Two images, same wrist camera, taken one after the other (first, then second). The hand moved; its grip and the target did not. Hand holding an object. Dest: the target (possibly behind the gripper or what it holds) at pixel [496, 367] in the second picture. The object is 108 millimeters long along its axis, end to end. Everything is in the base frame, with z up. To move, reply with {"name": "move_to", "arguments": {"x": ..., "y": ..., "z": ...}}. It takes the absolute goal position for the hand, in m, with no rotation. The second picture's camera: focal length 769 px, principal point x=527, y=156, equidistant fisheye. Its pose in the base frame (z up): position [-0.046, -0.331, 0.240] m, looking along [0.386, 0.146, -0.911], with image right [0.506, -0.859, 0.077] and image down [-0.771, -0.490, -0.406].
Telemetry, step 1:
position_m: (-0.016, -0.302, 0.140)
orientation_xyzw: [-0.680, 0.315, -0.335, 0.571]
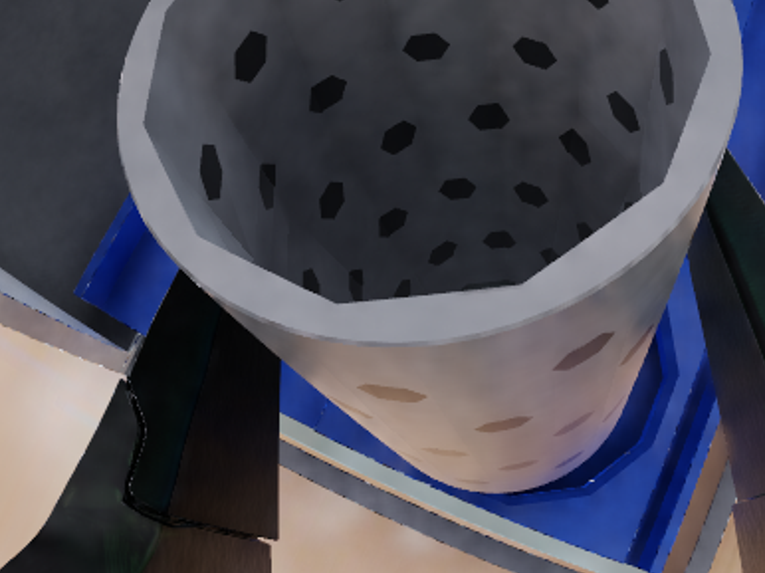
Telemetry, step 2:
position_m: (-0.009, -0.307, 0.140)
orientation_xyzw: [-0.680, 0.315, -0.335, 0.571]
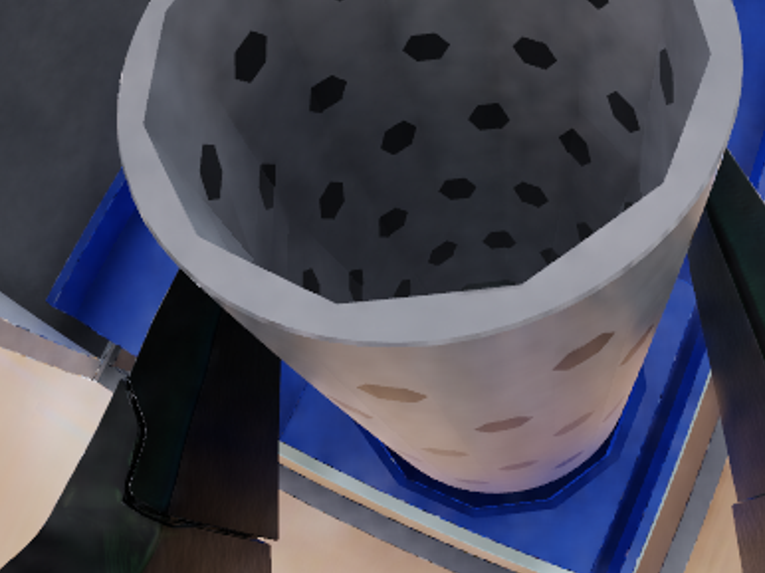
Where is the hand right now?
(-0.009, -0.307, 0.140)

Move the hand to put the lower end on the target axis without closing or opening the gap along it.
{"name": "move_to", "arguments": {"x": -0.010, "y": -0.308, "z": 0.140}}

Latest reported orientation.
[-0.680, 0.315, -0.335, 0.571]
